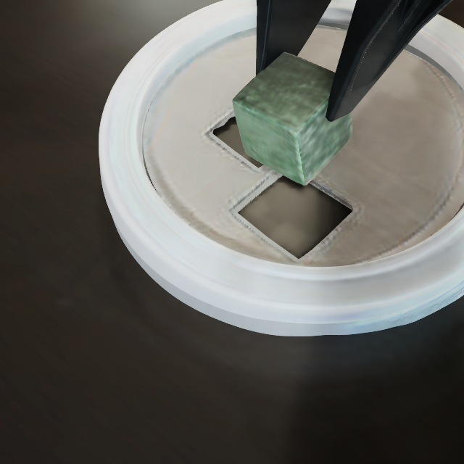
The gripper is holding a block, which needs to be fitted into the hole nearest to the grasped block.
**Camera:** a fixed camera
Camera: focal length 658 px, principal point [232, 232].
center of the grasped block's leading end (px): [298, 145]
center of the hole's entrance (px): [291, 210]
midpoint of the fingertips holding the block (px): [300, 98]
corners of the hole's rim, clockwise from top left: [227, 211], [284, 161], [356, 208], [298, 264]
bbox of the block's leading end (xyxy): [243, 106, 354, 189]
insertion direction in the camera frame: [0.05, 0.57, 0.82]
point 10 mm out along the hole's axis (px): [291, 194]
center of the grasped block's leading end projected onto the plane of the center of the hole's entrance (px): [297, 182]
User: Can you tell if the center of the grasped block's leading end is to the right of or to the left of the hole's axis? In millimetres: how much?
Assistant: right, 1.8 mm
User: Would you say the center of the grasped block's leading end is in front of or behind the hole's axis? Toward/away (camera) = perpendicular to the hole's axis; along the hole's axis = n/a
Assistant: behind
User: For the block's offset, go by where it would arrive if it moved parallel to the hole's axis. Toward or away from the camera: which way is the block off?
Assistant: Away from the camera
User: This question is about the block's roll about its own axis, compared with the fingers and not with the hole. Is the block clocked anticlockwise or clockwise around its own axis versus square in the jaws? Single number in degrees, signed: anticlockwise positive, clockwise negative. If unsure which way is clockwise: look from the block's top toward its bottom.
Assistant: 1
